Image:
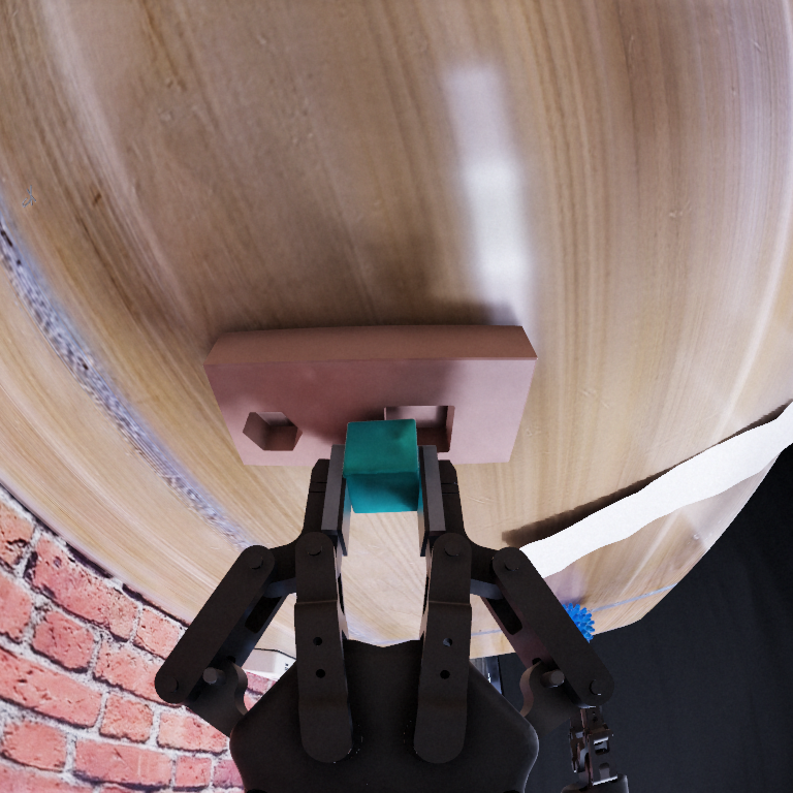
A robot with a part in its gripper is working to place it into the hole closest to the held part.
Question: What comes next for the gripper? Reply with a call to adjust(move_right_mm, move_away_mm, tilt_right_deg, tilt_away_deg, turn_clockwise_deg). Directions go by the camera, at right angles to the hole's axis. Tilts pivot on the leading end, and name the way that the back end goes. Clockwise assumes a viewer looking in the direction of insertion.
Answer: adjust(14.2, -1.7, 0, 0, 3)
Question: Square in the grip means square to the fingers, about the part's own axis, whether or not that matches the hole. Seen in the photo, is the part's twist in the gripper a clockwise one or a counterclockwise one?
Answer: It's a counterclockwise twist.
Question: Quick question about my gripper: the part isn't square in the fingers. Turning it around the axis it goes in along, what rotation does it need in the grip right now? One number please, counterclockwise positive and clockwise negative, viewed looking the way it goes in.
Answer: -5°
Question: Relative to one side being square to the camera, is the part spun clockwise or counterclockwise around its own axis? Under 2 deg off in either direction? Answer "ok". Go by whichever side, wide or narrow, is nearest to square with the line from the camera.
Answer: Counterclockwise
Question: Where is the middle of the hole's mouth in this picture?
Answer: (418, 431)
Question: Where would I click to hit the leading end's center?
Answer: (384, 442)
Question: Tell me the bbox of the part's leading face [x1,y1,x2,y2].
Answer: [346, 416, 417, 464]
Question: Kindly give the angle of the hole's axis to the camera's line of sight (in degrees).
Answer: 47
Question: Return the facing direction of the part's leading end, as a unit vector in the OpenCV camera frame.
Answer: [-0.01, -0.66, 0.75]
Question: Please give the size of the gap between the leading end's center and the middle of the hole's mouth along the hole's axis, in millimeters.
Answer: 4.0
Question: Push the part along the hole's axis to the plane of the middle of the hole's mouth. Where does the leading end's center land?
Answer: (384, 435)
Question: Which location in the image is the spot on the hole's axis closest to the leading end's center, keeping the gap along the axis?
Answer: (419, 438)
